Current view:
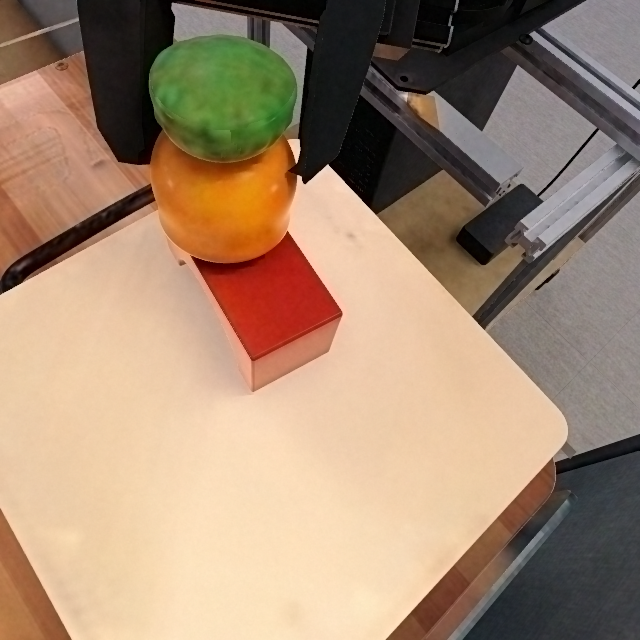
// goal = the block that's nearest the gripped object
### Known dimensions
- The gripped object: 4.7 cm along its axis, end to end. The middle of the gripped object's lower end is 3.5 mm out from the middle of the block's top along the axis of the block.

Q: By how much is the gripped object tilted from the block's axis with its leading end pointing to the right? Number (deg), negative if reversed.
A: -2

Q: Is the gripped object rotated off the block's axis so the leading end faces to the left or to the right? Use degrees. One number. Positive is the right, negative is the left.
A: -2

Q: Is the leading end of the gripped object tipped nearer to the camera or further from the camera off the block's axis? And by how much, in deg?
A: 5 deg nearer

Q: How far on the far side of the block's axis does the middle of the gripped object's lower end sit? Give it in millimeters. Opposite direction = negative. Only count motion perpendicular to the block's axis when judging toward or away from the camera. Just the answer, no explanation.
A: 11

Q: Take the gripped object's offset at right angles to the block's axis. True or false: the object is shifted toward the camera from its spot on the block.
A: False

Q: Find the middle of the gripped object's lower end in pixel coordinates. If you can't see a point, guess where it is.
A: x=225, y=212

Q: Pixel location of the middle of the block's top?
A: x=245, y=250

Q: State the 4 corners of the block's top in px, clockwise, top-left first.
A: x=152, y=191, x=241, y=158, x=345, y=313, x=251, y=361

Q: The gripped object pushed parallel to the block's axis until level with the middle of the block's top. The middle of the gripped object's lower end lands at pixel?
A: x=226, y=219
